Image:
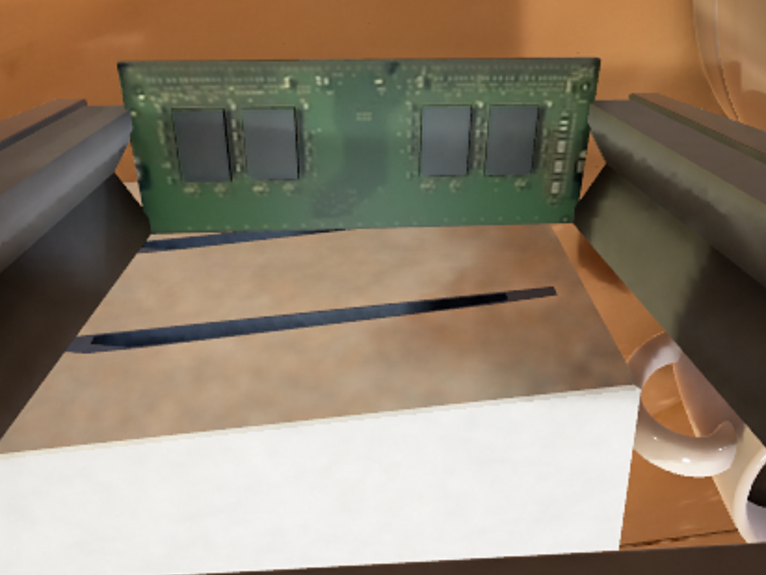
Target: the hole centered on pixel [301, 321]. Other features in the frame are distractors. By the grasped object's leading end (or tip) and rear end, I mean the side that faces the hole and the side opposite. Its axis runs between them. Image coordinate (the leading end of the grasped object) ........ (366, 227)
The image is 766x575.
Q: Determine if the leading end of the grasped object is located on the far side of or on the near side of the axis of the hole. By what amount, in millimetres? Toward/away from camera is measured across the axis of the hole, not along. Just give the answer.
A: 0.4 mm to the far side
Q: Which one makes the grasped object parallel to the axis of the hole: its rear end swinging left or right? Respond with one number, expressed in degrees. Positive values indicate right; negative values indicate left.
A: -5
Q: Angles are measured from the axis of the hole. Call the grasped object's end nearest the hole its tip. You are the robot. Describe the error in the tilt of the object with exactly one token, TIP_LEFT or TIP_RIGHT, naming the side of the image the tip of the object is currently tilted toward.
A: TIP_LEFT
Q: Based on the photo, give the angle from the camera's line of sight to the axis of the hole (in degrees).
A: 51
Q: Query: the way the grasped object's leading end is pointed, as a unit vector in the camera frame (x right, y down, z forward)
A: [-0.01, 0.90, 0.44]
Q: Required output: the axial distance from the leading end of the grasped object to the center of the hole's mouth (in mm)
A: 16.8
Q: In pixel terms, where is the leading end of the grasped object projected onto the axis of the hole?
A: (287, 241)
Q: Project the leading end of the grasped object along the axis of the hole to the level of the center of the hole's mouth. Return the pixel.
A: (375, 307)
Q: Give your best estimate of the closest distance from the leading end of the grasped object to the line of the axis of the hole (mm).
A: 13.1
